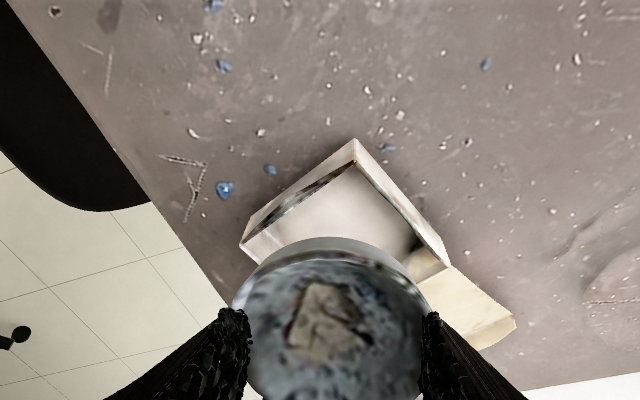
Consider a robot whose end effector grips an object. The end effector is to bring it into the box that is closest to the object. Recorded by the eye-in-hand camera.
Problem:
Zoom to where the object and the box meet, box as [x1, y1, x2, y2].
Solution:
[130, 30, 500, 400]
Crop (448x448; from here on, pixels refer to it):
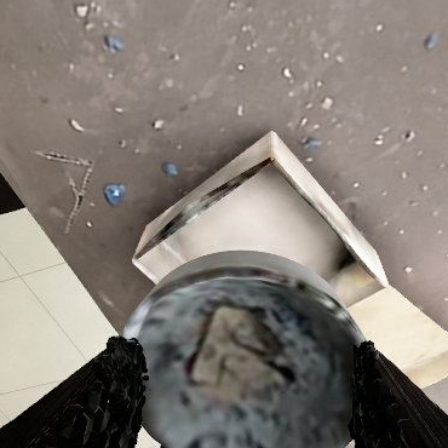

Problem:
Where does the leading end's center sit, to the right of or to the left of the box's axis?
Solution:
left

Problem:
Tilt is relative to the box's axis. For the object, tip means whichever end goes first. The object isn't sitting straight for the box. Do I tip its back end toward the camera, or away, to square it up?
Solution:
Away

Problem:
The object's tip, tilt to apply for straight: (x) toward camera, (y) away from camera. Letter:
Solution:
x

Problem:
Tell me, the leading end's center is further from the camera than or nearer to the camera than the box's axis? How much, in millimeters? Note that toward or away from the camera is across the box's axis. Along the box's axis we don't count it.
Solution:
nearer, 3.7 mm

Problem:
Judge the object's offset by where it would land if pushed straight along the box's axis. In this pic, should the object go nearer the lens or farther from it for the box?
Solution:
Farther
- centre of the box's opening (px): (259, 275)
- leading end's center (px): (244, 345)
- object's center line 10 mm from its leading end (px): (242, 373)
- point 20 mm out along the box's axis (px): (258, 328)
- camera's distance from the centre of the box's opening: 13.5 cm
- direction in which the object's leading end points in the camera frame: [0.07, -0.31, 0.95]

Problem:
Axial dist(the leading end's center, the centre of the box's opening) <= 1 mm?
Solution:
no
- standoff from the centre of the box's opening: 29.0 mm
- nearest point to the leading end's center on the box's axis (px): (257, 357)
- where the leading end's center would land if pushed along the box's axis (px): (249, 264)
